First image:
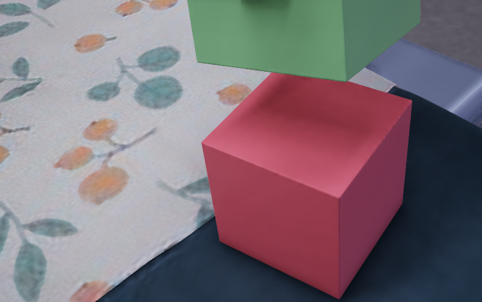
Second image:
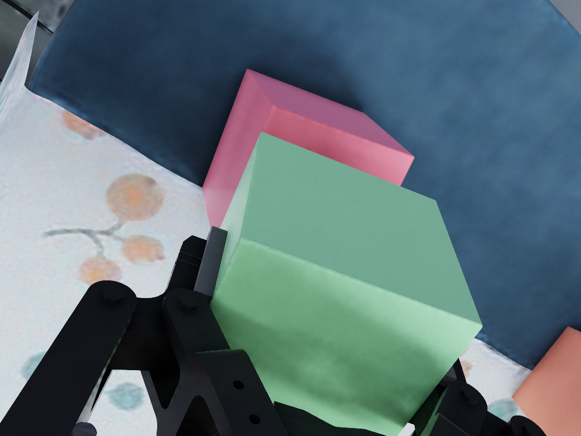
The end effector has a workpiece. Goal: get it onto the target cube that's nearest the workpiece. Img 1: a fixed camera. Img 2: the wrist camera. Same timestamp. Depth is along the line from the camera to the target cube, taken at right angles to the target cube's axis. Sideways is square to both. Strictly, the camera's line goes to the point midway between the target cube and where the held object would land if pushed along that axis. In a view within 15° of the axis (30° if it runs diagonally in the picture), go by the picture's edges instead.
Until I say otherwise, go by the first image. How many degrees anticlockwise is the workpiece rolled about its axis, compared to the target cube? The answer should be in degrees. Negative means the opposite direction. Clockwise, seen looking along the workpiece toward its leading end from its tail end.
+1
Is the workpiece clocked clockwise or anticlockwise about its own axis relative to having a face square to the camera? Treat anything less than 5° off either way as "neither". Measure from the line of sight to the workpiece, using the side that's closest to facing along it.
Clockwise
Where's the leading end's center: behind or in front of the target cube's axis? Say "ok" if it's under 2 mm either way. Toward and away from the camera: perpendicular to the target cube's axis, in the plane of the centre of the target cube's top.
Behind
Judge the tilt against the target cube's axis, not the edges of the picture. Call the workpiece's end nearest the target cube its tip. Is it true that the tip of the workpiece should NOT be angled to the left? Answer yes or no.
no
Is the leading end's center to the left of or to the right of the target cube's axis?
Right
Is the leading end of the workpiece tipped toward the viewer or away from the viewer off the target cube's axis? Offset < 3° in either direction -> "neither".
Toward
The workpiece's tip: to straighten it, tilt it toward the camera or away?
Away, by 15°.
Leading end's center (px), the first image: (310, 42)
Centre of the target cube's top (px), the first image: (307, 120)
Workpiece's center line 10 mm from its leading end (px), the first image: (308, 20)
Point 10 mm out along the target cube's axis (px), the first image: (306, 103)
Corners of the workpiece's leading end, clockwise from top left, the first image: (195, 63), (283, 13), (421, 23), (346, 83)
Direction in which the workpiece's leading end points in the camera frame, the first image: [0.13, 0.88, 0.46]
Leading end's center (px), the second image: (311, 241)
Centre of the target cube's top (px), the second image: (315, 203)
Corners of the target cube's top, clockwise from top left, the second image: (272, 104), (416, 156), (350, 287), (213, 251)
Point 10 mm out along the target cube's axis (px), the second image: (321, 213)
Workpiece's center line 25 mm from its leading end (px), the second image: (311, 280)
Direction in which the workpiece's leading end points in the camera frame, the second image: [0.03, -0.51, 0.86]
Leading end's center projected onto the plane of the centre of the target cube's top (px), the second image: (292, 204)
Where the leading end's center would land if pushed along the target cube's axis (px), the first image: (312, 106)
